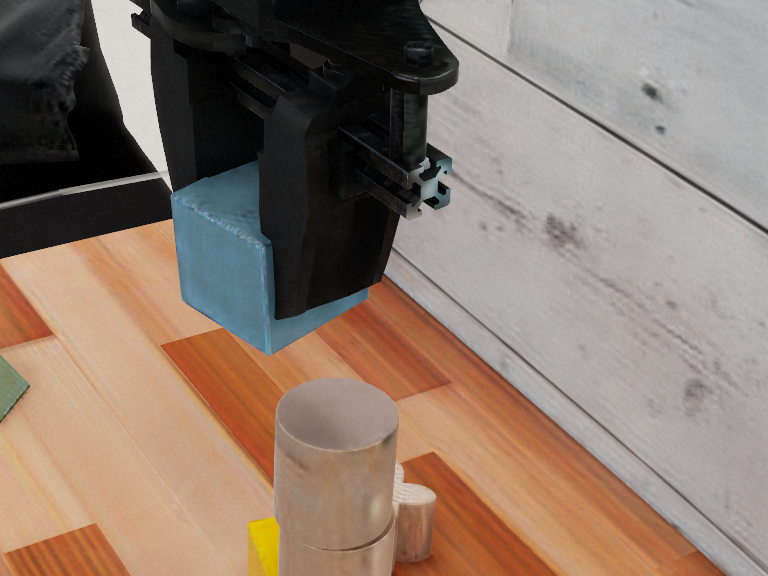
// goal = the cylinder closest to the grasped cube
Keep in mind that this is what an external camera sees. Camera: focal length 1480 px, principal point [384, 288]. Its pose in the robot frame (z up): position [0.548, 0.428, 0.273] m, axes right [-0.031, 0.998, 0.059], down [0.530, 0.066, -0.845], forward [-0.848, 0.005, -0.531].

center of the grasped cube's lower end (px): [275, 300]
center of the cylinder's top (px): [337, 412]
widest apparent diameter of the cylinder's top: 124 px
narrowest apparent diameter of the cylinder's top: 74 px
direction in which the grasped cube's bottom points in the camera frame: [0.00, 0.81, 0.58]
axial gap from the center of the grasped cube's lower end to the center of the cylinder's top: 33.2 mm
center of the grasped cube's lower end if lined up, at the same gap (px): [343, 293]
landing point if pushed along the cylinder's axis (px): [272, 420]

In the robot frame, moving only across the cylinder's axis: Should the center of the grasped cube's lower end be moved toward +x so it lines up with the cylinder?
no

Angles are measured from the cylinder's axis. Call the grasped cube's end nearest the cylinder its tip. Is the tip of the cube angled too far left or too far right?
Too far right

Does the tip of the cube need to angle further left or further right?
Further left

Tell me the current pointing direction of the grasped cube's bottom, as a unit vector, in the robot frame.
[-0.06, 0.06, -1.00]

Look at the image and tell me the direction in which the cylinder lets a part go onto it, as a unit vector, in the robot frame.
[0.00, 0.00, -1.00]

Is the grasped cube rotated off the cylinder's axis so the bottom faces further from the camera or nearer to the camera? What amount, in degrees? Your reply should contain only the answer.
further, 3 deg

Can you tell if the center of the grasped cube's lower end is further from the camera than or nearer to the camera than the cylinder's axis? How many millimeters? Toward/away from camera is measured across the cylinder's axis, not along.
nearer, 4.1 mm

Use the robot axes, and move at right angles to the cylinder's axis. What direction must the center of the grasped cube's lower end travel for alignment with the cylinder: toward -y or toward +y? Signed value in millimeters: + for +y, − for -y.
14.9
